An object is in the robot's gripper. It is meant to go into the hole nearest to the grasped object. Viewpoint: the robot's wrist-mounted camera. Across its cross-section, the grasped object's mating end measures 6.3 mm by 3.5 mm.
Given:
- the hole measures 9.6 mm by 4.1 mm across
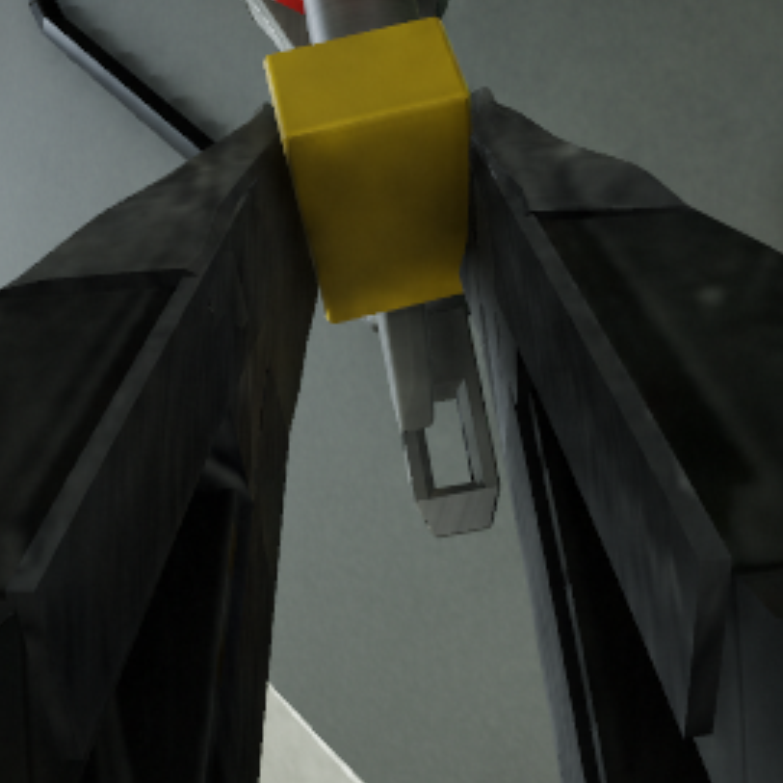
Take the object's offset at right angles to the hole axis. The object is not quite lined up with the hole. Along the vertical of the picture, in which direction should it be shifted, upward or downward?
Downward
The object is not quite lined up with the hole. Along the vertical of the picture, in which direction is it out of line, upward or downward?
Upward
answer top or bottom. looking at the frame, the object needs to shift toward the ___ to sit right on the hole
bottom
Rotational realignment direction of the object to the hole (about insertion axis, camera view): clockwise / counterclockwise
clockwise
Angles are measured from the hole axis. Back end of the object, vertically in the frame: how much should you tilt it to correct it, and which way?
20°, down
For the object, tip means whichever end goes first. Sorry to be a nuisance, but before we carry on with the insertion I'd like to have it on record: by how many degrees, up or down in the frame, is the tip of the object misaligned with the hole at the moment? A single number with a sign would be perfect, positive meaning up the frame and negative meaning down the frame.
-20°
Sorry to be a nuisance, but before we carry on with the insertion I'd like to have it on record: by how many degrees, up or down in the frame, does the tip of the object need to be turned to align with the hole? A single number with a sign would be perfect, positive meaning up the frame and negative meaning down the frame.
+20°
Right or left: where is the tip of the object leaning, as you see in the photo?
right
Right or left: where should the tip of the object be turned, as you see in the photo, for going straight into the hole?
left
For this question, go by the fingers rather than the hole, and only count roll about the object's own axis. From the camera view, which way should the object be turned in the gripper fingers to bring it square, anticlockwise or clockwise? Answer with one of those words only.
clockwise
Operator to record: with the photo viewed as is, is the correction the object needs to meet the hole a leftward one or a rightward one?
Rightward
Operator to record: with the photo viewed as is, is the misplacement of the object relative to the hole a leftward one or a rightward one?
Leftward
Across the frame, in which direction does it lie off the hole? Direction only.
left
